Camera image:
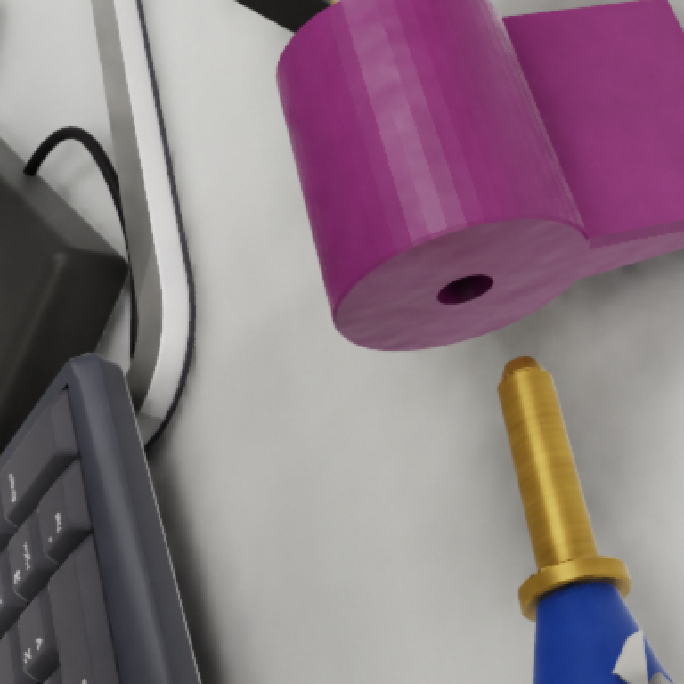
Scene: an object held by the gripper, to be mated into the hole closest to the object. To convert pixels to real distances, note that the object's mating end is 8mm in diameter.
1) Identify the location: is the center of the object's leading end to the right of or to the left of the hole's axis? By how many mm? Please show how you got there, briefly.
Leading end at [520, 363], hole at [465, 289]
Gap along the axis ≈ 12.5 mm
Pushed straight in, it lands at [494, 286]
Its miss has a component of 28.6 px to the right
Scale that way ≈ 6.77 px/mm
Offset = 28.6 / 6.77 = 4.2 mm
So: Right, 4.2 mm
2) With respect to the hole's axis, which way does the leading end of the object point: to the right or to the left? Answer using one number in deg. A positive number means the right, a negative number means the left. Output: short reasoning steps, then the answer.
Leading end at [520, 363]
30 mm back along its center line: [571, 576]
If it were straight, that would be at [592, 580]
The difference has a component of 18.7 px to the left
At about 7.95 px/mm, that's 18.7 / 7.95 = 2.4 mm
Its rear end leans asin(2.4 / 30) = 5° that way, so its leading end points to the right
So: +5
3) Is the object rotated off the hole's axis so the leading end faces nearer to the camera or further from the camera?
Further
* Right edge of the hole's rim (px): [493, 280]
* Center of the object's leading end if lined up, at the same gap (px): [490, 368]
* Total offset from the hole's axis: 4.8 mm
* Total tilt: 11 degrees
